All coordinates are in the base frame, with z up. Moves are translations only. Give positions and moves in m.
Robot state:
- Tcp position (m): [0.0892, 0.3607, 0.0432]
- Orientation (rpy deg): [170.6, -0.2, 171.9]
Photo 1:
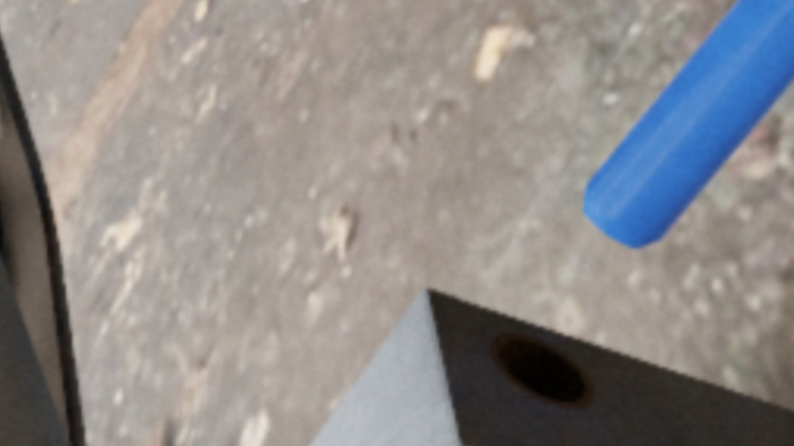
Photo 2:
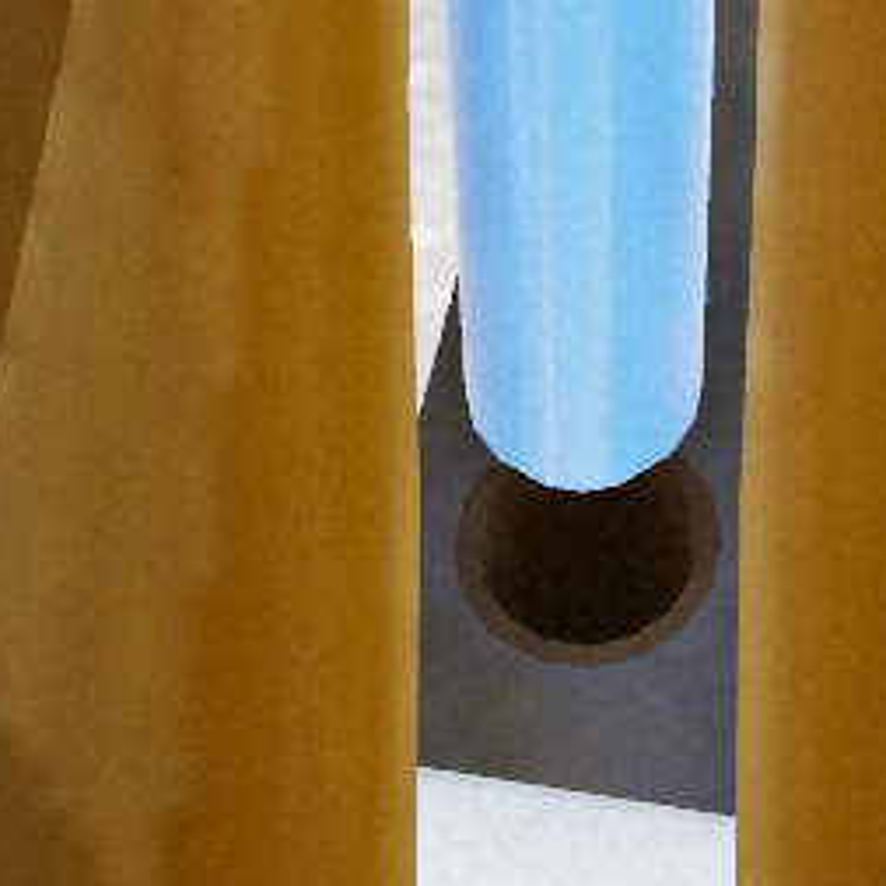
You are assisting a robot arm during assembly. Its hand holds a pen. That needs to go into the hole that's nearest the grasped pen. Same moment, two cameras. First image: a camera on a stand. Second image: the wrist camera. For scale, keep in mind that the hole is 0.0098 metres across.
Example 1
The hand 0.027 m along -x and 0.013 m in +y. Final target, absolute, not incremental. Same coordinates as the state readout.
[0.0622, 0.3737, 0.0432]

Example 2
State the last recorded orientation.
[170.6, -0.2, 171.9]
